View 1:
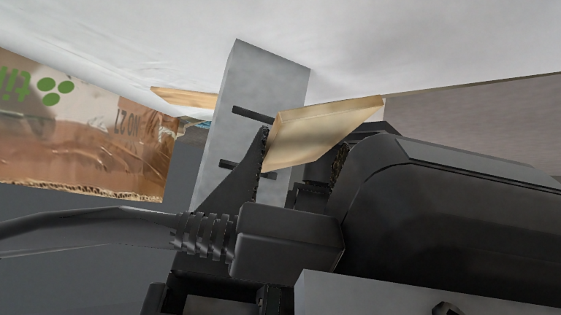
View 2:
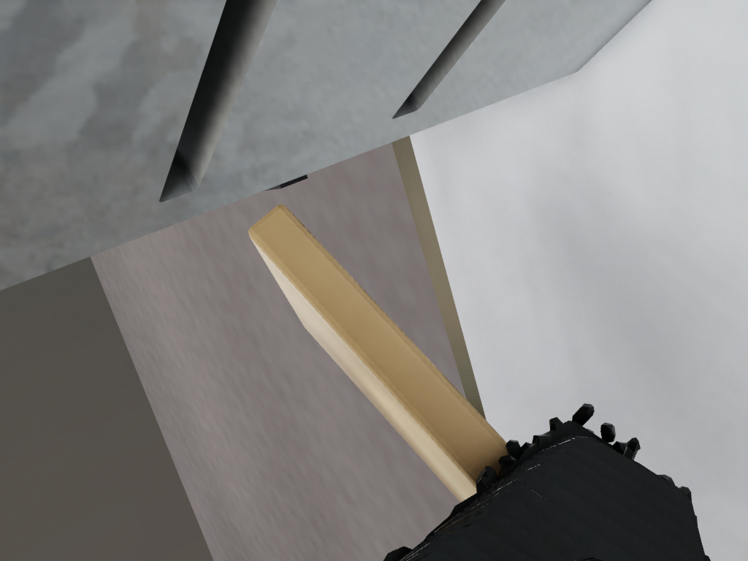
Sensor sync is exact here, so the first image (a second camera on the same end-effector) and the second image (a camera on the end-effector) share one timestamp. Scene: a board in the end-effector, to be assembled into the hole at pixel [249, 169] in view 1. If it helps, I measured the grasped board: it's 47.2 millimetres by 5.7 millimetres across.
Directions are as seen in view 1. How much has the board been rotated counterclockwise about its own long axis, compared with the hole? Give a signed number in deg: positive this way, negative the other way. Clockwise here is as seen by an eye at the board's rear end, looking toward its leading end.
24.2
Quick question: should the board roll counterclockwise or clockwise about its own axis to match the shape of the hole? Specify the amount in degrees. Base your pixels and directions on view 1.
Clockwise, 24.2°
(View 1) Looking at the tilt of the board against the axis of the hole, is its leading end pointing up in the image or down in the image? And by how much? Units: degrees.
Down, 11.2°
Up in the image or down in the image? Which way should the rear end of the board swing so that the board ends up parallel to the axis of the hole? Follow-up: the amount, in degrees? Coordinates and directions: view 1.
Down, 11.2°
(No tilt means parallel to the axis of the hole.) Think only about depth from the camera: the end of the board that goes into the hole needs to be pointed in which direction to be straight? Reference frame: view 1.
Toward the camera
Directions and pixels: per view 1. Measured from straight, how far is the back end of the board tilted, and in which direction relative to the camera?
9.3°, toward the camera
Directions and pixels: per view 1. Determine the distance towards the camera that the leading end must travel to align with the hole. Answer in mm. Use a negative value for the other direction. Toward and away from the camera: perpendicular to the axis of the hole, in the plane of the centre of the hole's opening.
25
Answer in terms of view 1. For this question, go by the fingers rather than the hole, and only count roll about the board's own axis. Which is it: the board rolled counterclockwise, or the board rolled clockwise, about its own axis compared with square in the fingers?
Counterclockwise
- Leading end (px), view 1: (286, 163)
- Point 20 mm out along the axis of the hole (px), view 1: (256, 168)
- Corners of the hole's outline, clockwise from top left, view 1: (220, 158), (277, 172), (276, 180), (218, 166)
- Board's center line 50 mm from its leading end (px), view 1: (303, 143)
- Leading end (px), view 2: (293, 274)
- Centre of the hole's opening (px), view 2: (212, 106)
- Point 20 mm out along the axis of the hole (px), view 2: (293, 247)
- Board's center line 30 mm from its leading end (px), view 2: (431, 425)
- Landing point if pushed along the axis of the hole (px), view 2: (235, 172)
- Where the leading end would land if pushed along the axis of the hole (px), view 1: (277, 165)
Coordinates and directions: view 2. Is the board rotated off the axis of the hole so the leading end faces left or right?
Left
